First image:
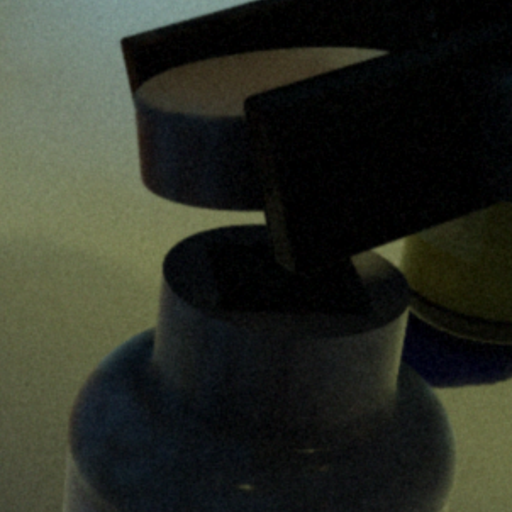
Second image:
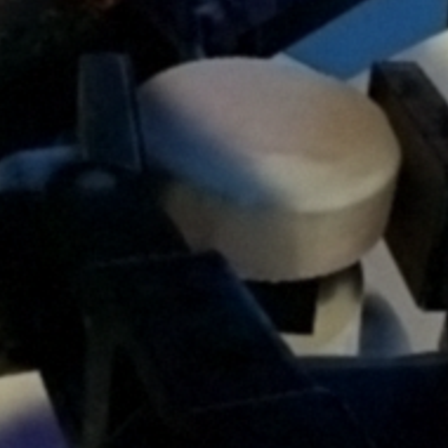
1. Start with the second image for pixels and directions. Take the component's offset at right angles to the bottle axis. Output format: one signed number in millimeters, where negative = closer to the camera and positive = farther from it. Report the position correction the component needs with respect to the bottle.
-1.6

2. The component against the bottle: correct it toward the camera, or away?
toward the camera

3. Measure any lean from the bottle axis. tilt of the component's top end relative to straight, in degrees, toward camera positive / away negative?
-9°

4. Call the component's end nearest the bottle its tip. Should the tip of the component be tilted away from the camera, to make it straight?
Yes

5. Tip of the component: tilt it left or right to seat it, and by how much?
Right by 9°

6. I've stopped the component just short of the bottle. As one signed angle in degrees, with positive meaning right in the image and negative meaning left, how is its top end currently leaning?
9°
